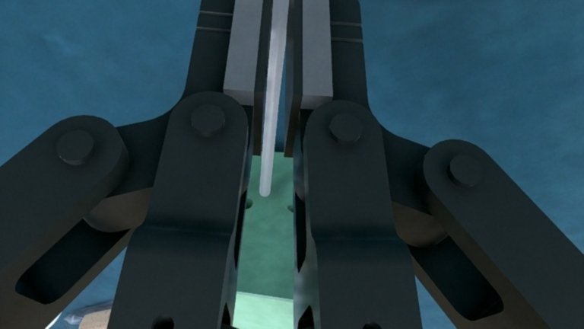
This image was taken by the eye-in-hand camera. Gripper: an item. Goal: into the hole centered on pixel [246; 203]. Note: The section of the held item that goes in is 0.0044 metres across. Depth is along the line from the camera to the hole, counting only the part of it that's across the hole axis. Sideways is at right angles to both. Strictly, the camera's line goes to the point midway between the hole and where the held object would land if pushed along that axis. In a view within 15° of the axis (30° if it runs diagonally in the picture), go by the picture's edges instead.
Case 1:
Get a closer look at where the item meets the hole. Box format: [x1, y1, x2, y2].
[220, 140, 320, 240]
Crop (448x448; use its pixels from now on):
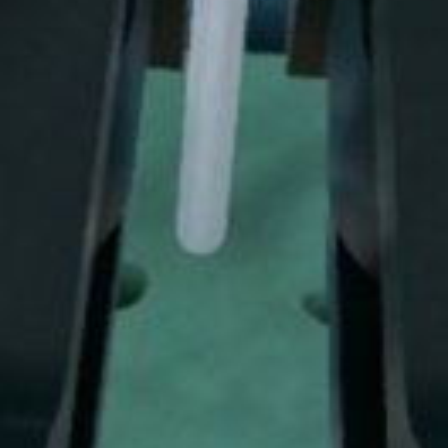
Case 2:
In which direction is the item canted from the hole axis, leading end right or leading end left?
left
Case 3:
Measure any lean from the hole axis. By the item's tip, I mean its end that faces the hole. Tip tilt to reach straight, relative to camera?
13° toward the camera.
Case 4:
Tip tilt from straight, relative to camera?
13° away from the camera.
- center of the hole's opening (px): (120, 285)
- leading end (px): (200, 235)
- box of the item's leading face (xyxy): [176, 214, 224, 257]
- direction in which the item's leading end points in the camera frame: [-0.09, 0.53, 0.84]
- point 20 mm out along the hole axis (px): (60, 150)
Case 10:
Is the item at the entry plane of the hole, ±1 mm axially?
no
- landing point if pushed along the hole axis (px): (209, 258)
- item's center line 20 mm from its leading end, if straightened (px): (147, 93)
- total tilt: 17 degrees
